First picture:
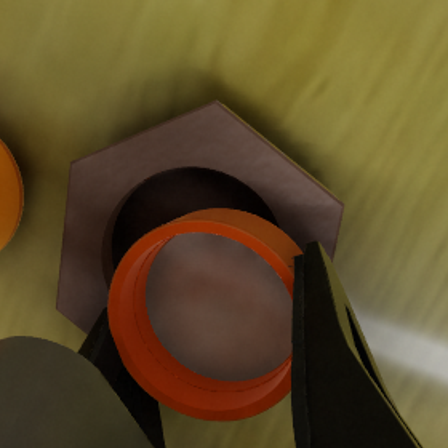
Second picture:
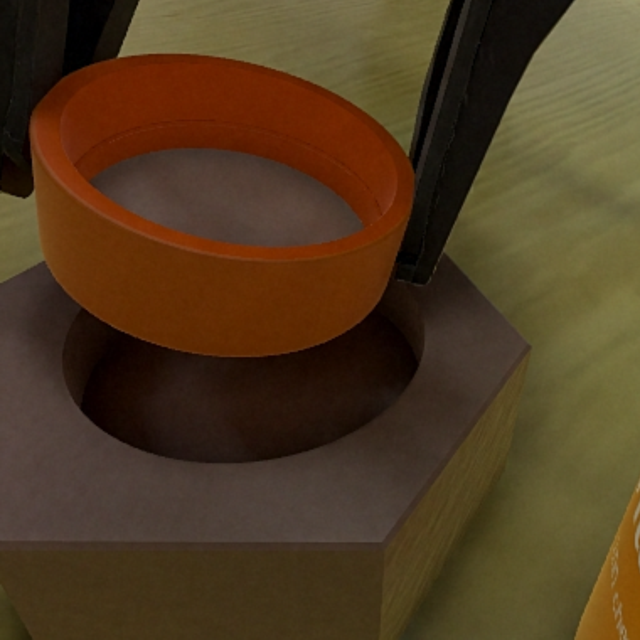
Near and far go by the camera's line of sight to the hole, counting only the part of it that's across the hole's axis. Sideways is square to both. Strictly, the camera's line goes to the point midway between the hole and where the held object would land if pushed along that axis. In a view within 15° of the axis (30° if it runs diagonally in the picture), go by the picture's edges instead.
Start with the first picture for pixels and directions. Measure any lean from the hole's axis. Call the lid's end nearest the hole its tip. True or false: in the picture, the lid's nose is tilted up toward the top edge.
True
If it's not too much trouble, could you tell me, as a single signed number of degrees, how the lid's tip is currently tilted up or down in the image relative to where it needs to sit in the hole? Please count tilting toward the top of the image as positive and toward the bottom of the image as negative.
+2°
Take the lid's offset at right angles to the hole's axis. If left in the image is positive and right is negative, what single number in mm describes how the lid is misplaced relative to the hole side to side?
-9.8 mm
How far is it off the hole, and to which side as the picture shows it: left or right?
9.8 mm to the right
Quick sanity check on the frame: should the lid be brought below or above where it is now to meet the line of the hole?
Above
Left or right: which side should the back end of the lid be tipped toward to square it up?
Right
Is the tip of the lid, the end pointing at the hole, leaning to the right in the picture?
Yes
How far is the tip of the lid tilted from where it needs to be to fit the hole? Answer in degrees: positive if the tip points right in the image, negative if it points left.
+12°
